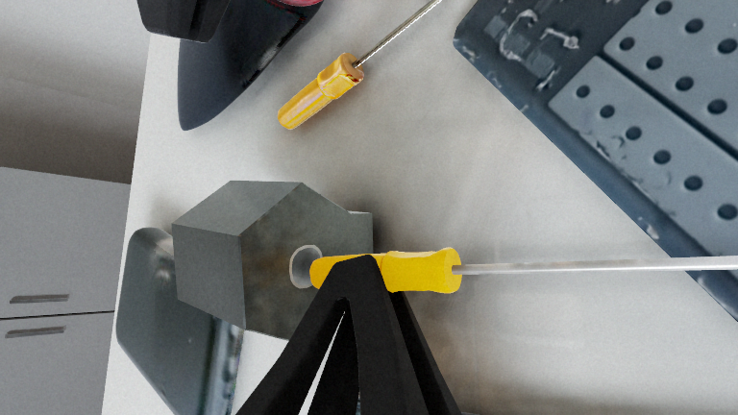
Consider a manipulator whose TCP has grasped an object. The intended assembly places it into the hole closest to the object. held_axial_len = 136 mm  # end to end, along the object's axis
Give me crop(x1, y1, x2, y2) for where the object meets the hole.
crop(260, 210, 420, 370)
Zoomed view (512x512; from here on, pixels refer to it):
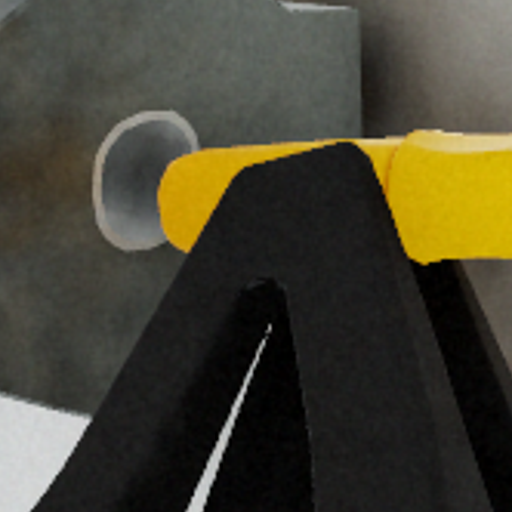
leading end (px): (183, 202)
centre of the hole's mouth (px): (149, 180)
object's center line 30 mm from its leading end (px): (415, 195)
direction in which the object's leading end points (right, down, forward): [-0.82, 0.11, 0.56]
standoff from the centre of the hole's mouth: 6.7 mm
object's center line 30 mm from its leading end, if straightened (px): (392, 253)
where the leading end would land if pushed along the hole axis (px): (143, 192)
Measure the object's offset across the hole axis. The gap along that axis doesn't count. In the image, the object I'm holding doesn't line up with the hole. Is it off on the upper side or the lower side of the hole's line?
lower
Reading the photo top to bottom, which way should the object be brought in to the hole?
Toward the top
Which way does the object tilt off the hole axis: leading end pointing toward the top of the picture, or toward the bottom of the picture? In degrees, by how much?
down, 11°
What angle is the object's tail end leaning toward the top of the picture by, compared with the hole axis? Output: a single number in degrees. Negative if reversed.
11
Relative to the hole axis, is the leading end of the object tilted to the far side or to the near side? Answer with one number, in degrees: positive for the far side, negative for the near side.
-5
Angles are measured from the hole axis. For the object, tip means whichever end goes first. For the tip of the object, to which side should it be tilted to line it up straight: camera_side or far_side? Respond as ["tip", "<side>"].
["tip", "far_side"]
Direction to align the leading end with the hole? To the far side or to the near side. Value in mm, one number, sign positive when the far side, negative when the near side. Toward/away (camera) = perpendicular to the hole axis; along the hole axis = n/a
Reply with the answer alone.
0.3
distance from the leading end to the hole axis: 1.5 mm
